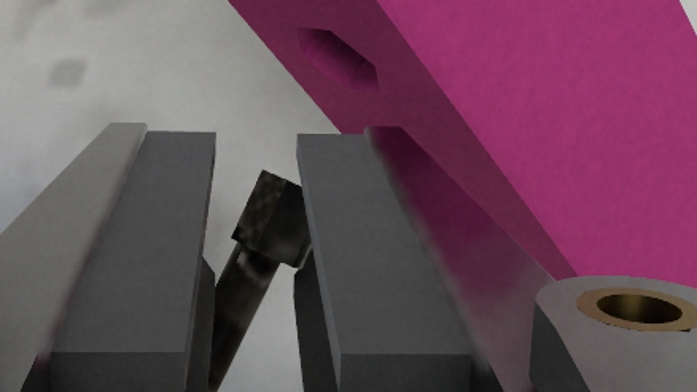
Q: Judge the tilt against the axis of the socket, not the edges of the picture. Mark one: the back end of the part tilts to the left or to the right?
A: right
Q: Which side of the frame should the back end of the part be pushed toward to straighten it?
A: Left
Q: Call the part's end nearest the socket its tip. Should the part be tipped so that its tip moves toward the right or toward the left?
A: Its tip should move toward the right.
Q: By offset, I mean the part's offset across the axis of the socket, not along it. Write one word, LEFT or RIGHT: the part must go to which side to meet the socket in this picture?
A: LEFT
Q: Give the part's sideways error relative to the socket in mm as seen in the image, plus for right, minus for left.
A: +4.4 mm
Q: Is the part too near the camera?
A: Yes
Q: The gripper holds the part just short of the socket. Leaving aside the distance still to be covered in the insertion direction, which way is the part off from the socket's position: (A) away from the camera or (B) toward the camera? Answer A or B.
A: B
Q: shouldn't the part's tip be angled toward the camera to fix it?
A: no
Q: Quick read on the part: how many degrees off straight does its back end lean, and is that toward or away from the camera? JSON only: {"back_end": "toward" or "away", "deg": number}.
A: {"back_end": "away", "deg": 14}
